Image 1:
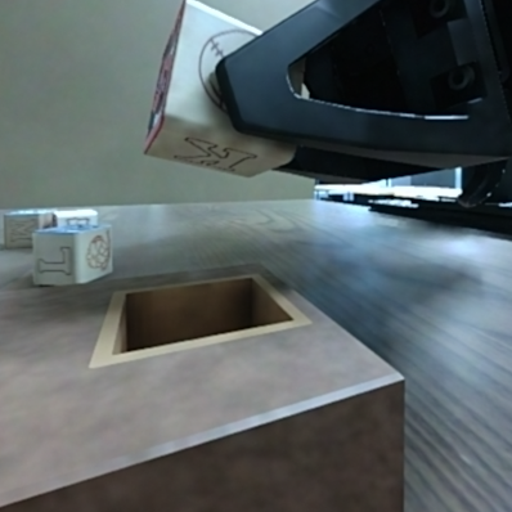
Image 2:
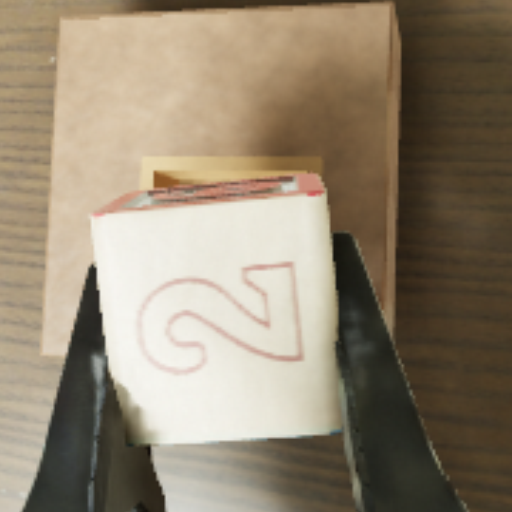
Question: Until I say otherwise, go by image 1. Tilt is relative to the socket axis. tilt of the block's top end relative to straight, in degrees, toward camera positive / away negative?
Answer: -12°
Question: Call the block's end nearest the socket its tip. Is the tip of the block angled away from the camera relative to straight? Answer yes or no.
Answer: no
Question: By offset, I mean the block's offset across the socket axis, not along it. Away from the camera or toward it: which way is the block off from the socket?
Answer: away
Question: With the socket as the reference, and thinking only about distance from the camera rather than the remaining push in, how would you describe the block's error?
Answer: Further from the camera than the target
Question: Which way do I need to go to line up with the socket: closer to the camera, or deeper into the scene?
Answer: Closer to the camera.
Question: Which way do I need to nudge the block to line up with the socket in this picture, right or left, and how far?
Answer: Left, 3 mm
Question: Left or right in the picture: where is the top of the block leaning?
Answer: Right
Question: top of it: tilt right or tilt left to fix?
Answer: left
